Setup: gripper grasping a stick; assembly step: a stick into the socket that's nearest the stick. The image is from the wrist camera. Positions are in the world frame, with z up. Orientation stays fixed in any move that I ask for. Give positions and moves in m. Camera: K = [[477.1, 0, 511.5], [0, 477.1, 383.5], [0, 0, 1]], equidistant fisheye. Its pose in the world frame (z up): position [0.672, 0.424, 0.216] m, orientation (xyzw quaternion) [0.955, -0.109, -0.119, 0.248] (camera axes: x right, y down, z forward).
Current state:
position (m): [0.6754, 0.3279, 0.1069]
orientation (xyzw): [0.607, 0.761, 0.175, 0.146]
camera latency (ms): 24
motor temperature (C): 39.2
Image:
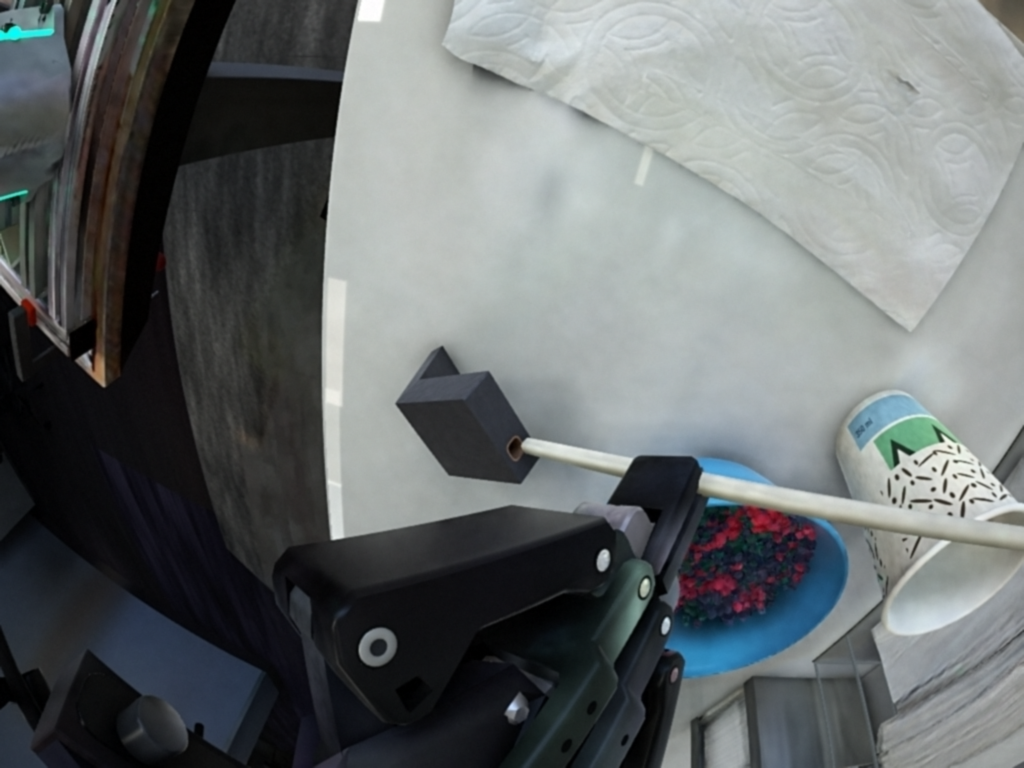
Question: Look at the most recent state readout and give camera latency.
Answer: 24 ms
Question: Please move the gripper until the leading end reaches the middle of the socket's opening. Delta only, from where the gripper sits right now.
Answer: [-0.0043, 0.0002, 0.0015]
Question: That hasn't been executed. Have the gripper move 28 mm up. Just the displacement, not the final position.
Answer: [0.0000, 0.0000, 0.0280]
